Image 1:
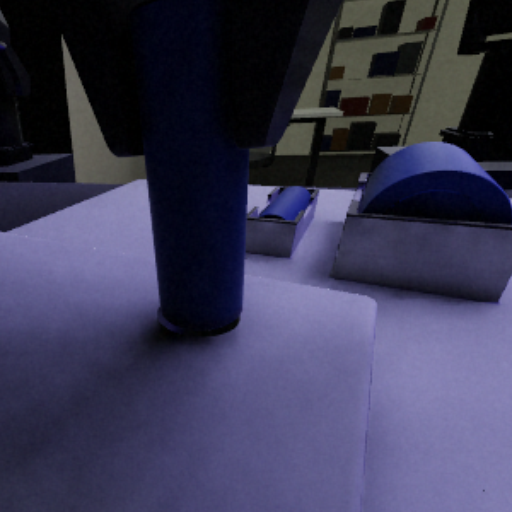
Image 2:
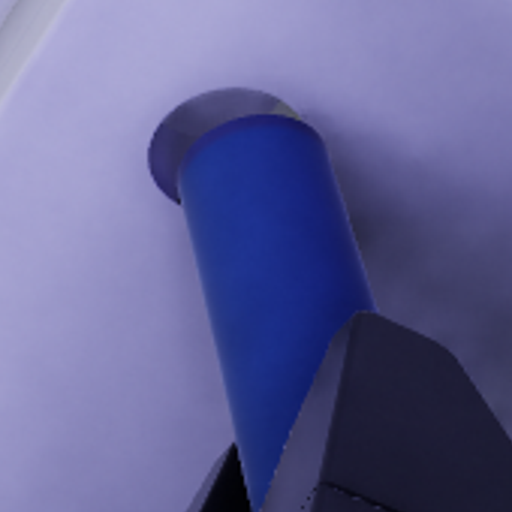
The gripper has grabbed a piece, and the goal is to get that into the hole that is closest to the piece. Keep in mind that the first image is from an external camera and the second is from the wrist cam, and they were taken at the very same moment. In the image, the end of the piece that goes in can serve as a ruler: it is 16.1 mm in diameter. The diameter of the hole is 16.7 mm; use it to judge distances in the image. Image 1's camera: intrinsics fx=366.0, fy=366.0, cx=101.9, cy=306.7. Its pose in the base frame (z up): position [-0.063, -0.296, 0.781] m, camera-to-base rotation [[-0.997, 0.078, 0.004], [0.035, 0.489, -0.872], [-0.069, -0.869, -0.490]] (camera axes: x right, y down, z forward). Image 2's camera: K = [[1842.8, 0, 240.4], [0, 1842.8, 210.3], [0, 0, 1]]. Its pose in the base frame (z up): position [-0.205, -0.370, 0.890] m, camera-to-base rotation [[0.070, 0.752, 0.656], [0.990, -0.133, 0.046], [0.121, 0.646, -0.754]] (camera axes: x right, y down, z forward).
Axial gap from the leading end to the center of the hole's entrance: 2.6 mm
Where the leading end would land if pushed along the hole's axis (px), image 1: (199, 318)
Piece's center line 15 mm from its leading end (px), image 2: (280, 273)
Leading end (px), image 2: (251, 167)
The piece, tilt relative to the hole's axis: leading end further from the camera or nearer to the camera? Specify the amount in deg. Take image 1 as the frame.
4.8° further
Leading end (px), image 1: (200, 307)
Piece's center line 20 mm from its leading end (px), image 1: (197, 212)
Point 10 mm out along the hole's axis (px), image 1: (200, 270)
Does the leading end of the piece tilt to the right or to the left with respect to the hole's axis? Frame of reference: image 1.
Right
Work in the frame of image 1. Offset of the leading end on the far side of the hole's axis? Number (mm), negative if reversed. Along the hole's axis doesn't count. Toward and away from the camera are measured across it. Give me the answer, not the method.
-2.0
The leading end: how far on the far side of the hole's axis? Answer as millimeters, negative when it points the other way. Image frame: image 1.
-2.0
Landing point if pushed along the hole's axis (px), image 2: (248, 151)
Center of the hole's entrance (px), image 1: (197, 313)
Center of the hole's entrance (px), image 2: (228, 154)
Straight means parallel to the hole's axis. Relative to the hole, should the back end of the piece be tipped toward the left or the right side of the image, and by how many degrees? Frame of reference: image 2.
Toward the left side, 2.7 degrees
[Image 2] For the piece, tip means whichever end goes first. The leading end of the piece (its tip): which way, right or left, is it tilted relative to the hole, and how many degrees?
Left, 2.7°
